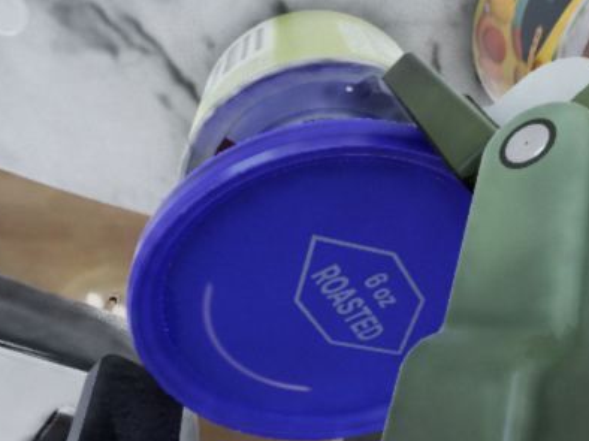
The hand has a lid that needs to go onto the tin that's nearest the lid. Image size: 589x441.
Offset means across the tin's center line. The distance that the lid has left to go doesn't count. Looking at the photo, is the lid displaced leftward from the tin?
Yes
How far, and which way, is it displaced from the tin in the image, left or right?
2.8 mm left
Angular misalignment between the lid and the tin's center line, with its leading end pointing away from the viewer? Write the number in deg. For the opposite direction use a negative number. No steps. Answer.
-2
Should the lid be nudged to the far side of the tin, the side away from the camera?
Yes
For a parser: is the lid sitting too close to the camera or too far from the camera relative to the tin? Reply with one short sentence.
It is too close to the camera.
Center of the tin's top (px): [327, 203]
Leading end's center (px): [334, 295]
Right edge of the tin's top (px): [474, 174]
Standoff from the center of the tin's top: 38.0 mm
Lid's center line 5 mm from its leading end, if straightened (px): [337, 311]
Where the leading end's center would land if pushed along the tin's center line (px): [317, 203]
